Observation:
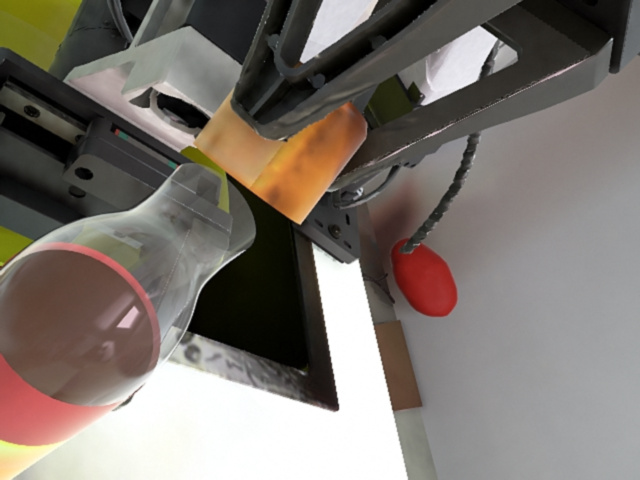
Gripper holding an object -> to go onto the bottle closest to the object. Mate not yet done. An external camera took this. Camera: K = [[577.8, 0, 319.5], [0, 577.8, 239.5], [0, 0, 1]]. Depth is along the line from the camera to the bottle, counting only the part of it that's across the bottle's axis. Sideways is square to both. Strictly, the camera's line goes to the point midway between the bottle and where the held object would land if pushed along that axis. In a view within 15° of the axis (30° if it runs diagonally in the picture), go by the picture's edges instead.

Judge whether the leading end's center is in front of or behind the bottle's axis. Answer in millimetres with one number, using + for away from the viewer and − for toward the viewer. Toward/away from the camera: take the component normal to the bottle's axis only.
2

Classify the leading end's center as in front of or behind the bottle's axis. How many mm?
Behind, 2 mm

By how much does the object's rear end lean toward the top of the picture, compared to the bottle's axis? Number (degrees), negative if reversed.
12

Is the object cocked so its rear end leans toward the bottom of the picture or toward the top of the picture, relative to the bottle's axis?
Up

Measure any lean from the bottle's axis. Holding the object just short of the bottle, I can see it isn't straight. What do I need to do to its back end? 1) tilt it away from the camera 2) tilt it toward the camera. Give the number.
2

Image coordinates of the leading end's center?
[247, 184]

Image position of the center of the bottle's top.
[215, 206]

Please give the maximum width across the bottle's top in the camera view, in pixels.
108 px

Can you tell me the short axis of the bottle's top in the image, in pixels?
60 px

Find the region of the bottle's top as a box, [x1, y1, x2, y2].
[171, 162, 255, 251]

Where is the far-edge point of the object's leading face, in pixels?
[254, 186]

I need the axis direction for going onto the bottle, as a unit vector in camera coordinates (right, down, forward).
[-0.71, 0.52, 0.47]

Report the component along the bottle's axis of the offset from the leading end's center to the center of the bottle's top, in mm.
10 mm

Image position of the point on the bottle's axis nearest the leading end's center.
[241, 183]

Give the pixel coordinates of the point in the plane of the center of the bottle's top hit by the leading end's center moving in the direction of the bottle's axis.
[221, 206]

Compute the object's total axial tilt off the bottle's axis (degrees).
30°
